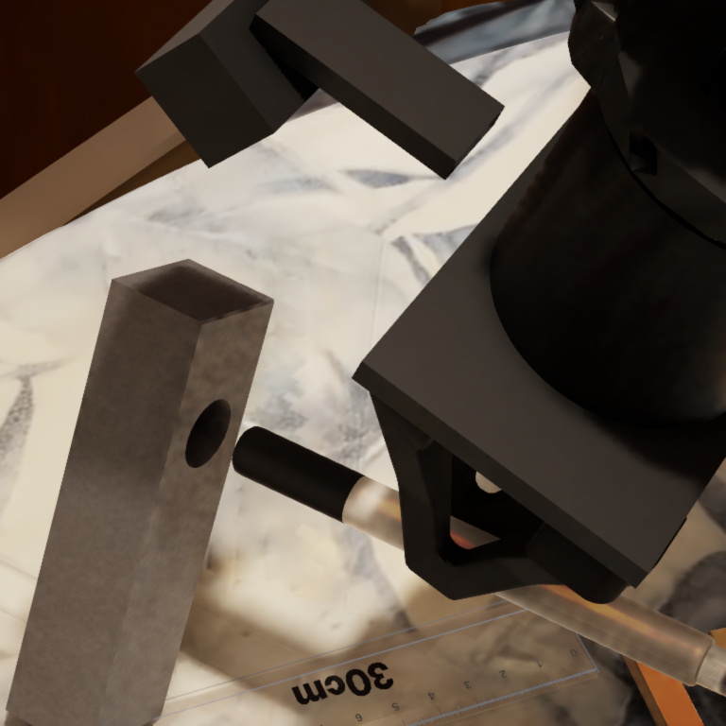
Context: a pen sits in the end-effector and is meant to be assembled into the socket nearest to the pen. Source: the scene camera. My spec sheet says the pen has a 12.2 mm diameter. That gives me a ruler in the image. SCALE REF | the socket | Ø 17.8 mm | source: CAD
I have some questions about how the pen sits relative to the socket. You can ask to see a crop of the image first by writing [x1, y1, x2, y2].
[90, 270, 440, 620]
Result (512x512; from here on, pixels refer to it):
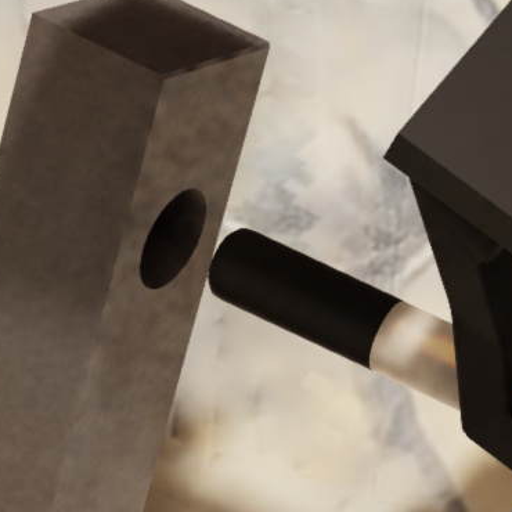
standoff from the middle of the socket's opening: 11.5 mm

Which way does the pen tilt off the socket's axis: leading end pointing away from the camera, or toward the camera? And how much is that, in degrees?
4.5 degrees toward
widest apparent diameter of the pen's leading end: 74 px
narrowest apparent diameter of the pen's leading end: 26 px

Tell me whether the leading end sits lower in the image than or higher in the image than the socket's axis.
higher
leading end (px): (223, 258)
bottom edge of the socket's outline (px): (148, 288)
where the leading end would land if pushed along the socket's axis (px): (166, 229)
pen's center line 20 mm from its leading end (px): (331, 309)

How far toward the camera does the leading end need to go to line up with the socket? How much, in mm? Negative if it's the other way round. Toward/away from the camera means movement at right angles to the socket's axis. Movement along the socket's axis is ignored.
-4.0

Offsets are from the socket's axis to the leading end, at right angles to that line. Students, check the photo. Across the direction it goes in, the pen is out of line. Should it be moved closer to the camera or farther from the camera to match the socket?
Farther
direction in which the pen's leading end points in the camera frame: [-0.86, -0.39, 0.32]
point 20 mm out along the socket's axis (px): (273, 290)

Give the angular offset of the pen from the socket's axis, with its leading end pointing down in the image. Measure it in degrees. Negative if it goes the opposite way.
1.7

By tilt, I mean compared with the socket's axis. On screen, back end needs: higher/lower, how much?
Lower, 1.7°
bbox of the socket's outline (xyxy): [140, 188, 206, 289]
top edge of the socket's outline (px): (198, 189)
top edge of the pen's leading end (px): (239, 224)
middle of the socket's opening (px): (173, 239)
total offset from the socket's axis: 4.1 mm
